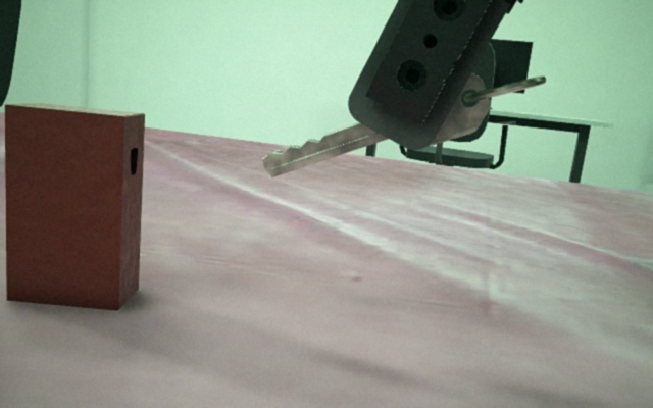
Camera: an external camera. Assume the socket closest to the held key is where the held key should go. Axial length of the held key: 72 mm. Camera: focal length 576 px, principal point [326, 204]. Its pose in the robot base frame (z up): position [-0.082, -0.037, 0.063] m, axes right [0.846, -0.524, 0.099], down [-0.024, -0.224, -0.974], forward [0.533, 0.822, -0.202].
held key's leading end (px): [266, 167]

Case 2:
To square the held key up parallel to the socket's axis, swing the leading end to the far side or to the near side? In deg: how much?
near side, 16°

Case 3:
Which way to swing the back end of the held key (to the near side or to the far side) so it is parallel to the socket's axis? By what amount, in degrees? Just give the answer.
far side, 16°

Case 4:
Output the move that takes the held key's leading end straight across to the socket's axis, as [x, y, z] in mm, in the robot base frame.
[0.6, 1.0, -2.0]

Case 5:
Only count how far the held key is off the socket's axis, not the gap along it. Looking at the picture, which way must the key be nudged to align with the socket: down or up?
Down

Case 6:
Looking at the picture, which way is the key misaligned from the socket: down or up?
Up

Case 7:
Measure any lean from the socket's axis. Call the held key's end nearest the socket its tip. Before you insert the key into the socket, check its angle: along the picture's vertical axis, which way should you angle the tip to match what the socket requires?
Up
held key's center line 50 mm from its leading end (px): [453, 103]
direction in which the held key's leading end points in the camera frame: [-0.92, 0.29, 0.25]

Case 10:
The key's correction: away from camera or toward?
Away from the camera.

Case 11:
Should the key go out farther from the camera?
Yes
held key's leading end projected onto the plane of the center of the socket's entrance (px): [132, 154]
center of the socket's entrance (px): [134, 161]
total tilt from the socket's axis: 28°
